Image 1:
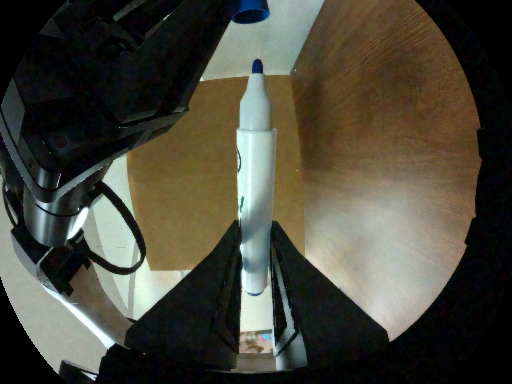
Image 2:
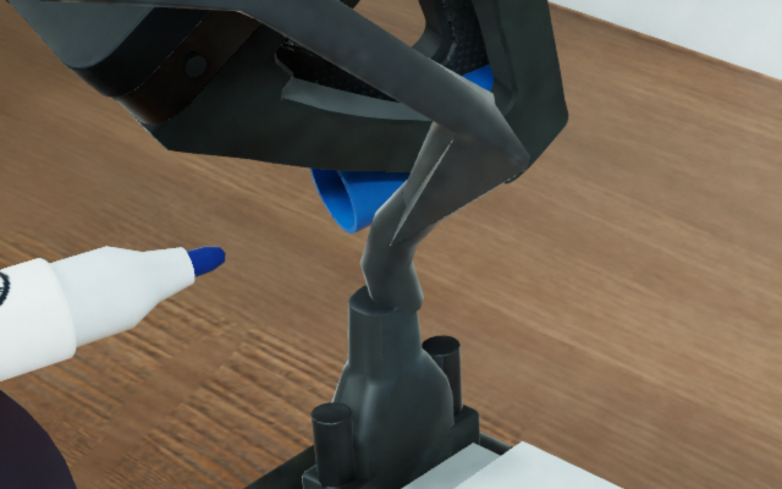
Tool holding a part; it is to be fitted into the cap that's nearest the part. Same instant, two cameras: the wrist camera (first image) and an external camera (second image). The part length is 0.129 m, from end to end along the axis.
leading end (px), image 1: (257, 58)
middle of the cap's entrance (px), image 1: (250, 16)
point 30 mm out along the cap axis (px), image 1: (262, 82)
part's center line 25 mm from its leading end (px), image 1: (256, 121)
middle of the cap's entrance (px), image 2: (332, 189)
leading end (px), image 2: (225, 253)
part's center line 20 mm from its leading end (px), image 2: (103, 292)
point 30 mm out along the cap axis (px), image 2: (161, 270)
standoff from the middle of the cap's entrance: 20.6 mm
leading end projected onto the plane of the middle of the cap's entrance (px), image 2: (342, 197)
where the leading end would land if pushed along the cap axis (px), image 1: (249, 13)
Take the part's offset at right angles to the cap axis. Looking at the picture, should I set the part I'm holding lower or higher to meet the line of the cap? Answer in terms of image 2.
higher
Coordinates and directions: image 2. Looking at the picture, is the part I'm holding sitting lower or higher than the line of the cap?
lower
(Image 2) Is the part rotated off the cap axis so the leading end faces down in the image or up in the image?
down
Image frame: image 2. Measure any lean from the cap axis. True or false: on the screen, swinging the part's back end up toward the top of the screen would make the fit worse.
True
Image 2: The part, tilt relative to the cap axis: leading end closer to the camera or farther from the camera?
farther
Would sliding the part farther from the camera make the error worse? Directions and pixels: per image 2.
No
